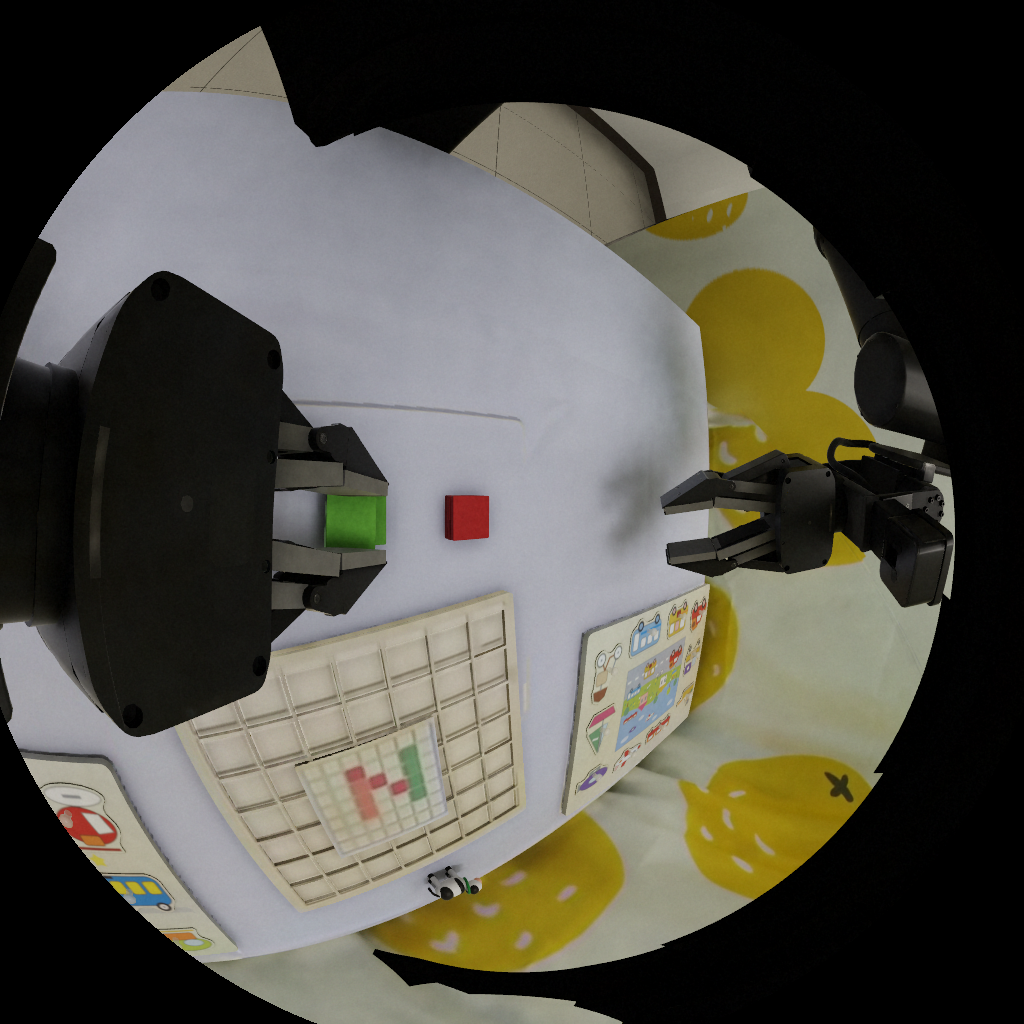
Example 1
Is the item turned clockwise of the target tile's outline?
Yes.
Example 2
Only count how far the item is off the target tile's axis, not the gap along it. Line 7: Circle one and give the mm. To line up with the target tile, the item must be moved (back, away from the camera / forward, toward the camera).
Back, away from the camera, 8.2 mm
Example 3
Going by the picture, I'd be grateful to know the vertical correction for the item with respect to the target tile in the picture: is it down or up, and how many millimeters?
Up, 2.4 mm
